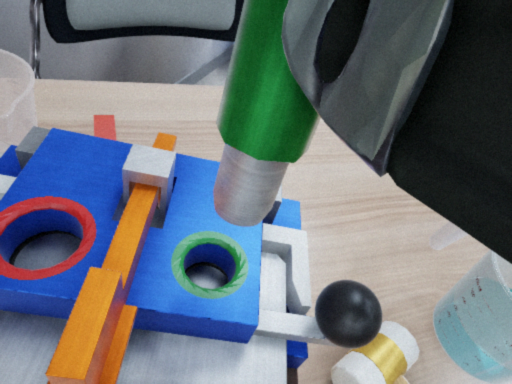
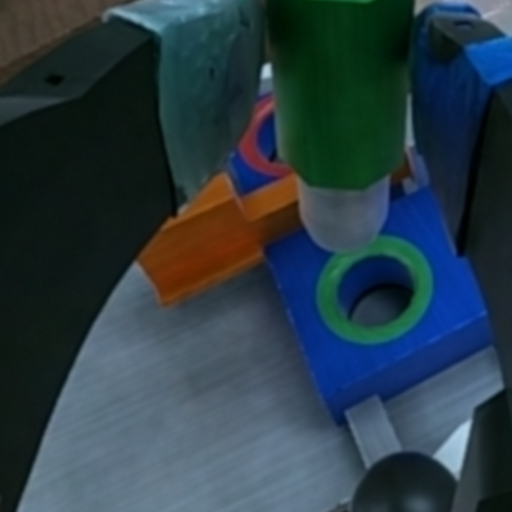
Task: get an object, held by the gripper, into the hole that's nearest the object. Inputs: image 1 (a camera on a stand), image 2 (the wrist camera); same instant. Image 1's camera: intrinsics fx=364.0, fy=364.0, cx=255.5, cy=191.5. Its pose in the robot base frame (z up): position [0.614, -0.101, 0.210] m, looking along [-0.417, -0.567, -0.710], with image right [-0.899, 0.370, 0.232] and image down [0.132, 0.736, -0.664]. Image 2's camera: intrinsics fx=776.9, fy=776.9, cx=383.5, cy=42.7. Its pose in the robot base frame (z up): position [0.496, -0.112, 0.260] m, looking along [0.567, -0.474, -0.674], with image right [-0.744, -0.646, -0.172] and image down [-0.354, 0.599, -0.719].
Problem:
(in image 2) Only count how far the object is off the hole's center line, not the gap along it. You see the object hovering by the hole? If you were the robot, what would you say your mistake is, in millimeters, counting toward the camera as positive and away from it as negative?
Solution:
+4 mm

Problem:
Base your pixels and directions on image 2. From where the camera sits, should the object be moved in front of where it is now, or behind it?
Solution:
behind

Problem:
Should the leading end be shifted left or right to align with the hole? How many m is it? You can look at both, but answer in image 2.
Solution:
Right, 0.001 m

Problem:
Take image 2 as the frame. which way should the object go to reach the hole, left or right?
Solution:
right

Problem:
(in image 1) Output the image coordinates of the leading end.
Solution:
(239, 210)

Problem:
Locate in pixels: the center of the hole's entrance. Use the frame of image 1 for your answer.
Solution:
(210, 262)

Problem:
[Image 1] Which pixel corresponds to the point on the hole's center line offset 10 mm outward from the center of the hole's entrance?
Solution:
(215, 246)

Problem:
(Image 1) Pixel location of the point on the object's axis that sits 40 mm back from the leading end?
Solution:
(282, 73)

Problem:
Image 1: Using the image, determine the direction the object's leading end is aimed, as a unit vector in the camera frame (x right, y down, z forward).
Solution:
[-0.27, 0.79, 0.55]

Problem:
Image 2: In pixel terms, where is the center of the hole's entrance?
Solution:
(374, 286)

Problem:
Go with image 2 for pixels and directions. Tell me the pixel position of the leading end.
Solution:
(344, 223)

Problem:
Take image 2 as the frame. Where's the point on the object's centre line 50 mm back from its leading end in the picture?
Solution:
(343, 26)

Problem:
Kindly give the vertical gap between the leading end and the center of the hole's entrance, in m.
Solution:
0.032 m

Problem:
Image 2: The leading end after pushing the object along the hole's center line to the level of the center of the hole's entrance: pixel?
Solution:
(373, 303)

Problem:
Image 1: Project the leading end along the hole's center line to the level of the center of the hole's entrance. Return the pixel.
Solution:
(220, 268)

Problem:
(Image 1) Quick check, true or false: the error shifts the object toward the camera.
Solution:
True

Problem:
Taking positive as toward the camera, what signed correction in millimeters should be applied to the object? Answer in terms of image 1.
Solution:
-1 mm

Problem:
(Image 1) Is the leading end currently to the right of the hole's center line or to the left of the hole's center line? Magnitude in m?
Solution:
Right, 0.004 m

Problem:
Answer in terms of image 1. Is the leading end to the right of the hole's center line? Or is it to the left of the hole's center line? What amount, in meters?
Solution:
Right, 0.004 m
